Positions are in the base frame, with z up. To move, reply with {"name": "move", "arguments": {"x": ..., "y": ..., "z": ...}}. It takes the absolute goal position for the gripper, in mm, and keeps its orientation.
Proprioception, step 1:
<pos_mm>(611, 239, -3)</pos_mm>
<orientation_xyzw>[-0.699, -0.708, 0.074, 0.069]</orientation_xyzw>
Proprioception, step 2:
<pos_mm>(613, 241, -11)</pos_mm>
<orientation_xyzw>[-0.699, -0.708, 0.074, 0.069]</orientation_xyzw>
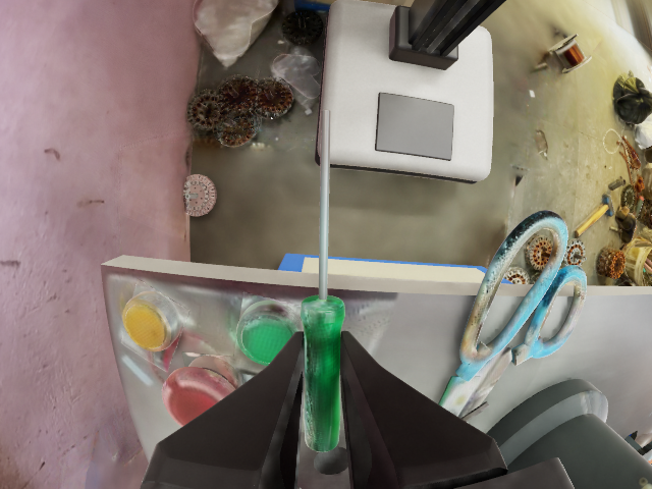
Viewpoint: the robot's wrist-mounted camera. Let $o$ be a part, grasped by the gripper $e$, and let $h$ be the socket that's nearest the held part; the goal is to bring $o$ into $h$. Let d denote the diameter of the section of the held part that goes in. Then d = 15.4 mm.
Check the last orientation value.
[-0.699, -0.708, 0.074, 0.069]
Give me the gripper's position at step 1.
(611, 239, -3)
